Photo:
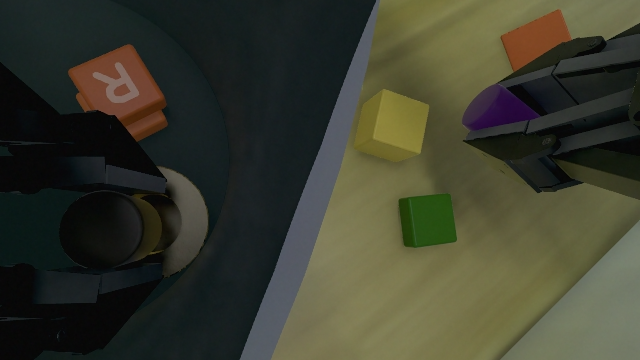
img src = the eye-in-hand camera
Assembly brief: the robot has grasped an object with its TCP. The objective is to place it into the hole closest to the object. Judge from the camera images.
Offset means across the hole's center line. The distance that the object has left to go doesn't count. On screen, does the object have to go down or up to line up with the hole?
Up

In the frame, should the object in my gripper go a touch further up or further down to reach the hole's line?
up

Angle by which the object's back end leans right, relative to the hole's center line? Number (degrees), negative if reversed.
-5

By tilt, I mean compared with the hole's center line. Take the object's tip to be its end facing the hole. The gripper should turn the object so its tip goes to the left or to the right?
So the tip goes to the left.

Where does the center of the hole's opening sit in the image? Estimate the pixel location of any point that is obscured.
(148, 222)

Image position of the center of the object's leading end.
(128, 229)

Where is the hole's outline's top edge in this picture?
(150, 191)

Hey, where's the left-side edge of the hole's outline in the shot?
(113, 222)

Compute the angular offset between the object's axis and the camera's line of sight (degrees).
15

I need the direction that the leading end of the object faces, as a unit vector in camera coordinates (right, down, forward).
[-0.19, 0.12, 0.97]

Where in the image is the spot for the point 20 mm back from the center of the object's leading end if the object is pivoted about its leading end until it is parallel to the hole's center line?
(118, 229)

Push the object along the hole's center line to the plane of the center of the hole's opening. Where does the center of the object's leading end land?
(131, 229)
